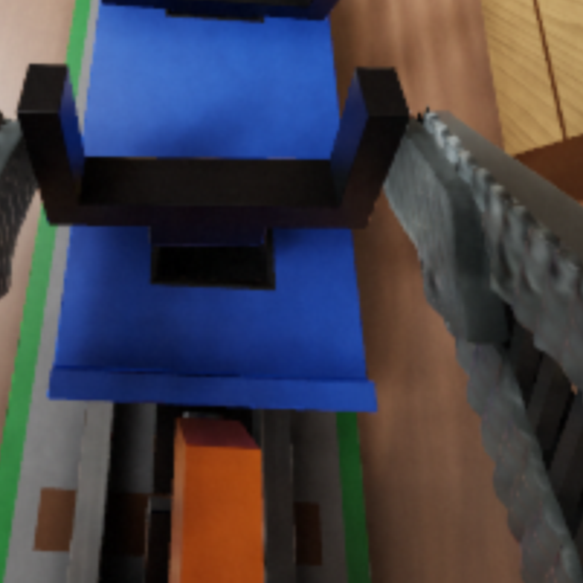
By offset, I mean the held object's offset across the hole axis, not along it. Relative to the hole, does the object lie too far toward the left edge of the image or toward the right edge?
It lies too far toward the left edge.
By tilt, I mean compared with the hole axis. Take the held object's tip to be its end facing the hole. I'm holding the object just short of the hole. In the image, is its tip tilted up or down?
Down
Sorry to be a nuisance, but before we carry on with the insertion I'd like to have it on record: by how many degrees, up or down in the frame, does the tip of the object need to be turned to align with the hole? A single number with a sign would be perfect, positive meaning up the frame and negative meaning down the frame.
+20°
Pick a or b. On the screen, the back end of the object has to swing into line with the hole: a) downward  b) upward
a
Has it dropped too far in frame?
No
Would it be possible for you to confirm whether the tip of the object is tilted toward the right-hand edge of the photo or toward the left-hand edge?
It is tilted toward the right-hand edge.
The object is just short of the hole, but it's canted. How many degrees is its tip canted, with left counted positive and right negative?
-4°
